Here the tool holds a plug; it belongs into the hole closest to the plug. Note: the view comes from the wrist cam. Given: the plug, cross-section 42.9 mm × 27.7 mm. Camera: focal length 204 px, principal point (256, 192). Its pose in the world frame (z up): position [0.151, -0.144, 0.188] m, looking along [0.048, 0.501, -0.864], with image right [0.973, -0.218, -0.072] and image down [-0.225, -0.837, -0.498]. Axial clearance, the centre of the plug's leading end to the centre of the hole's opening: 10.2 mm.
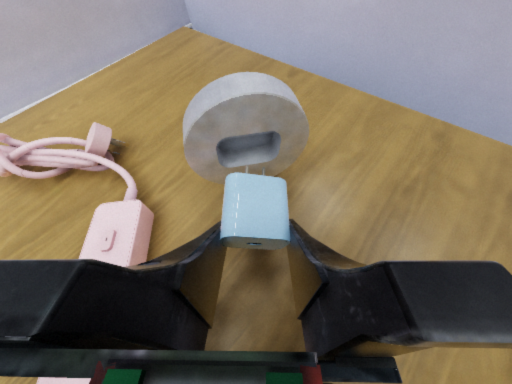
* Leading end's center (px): (255, 166)
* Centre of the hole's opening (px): (249, 150)
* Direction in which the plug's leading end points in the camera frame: [0.01, -0.88, 0.48]
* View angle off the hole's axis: 48°
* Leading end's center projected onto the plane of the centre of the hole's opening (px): (252, 156)
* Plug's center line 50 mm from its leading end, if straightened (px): (272, 227)
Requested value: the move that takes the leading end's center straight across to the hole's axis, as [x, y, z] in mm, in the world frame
[-1.7, 0.0, 7.6]
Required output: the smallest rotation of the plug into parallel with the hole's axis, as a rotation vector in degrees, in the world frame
[-2, 0, 13]
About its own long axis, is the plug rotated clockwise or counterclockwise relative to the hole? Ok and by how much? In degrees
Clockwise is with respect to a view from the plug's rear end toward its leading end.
Clockwise, 10°
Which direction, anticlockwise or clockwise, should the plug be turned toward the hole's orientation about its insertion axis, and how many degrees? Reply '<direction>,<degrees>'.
anticlockwise,10
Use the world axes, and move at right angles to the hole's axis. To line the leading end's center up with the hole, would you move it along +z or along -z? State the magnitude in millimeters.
+z, 8 mm
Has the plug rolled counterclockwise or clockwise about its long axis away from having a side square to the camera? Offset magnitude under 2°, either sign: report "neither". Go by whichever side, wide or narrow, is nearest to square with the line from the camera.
Clockwise
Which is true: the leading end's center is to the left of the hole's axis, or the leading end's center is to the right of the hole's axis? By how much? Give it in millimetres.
Right, 1 mm
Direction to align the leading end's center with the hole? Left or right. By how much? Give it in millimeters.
Left, 1 mm
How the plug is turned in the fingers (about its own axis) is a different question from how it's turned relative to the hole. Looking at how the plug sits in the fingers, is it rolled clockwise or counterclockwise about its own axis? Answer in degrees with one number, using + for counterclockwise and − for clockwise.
-14
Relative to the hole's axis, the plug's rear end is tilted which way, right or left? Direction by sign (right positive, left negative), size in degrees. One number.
-13
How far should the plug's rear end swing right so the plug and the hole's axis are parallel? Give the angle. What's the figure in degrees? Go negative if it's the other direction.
13
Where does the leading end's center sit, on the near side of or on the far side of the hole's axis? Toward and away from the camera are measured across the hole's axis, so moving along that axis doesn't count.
Far side
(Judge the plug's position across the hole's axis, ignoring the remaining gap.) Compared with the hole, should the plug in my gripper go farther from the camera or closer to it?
It should go closer to the camera.
